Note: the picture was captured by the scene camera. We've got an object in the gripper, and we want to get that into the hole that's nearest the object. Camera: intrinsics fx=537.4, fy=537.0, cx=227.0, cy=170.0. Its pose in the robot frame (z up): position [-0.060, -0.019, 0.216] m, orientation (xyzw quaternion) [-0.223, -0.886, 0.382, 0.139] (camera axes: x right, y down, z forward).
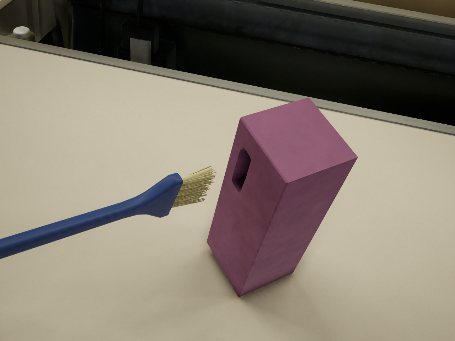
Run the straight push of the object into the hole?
No. Swing the object's rear end 14° farther from the camera, pivoting on its leading end. Move the object 2.8 mm closer to the camera. Then slide it straight in.
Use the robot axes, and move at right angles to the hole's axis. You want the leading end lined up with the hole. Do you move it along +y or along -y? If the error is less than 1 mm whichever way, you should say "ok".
+y
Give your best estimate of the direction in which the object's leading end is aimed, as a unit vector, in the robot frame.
[-0.97, -0.15, -0.19]
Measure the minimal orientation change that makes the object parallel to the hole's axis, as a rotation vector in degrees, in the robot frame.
[0, 11, -8]
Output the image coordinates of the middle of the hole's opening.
[240, 170]
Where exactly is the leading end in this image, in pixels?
[207, 183]
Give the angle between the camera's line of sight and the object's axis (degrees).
54°
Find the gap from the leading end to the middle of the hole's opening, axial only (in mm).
14.2 mm
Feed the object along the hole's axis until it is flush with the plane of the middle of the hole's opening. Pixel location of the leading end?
[238, 172]
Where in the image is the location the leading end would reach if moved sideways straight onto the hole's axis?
[209, 181]
